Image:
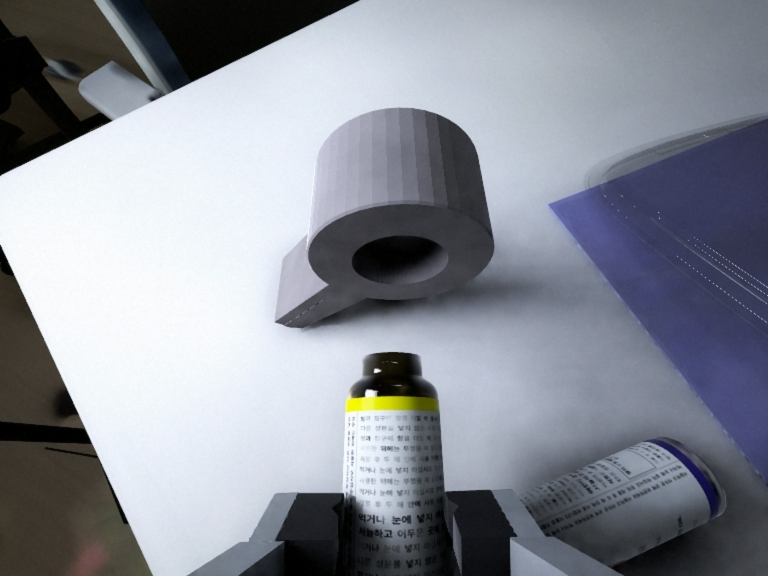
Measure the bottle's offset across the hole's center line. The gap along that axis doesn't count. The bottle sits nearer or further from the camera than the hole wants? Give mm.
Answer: Further, 7.9 mm.
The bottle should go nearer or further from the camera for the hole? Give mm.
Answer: Nearer, 7.9 mm.
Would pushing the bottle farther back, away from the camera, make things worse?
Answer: Yes
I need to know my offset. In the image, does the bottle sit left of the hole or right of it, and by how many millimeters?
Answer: Left of it, 3.0 mm
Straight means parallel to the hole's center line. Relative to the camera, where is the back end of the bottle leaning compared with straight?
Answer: Away from the camera
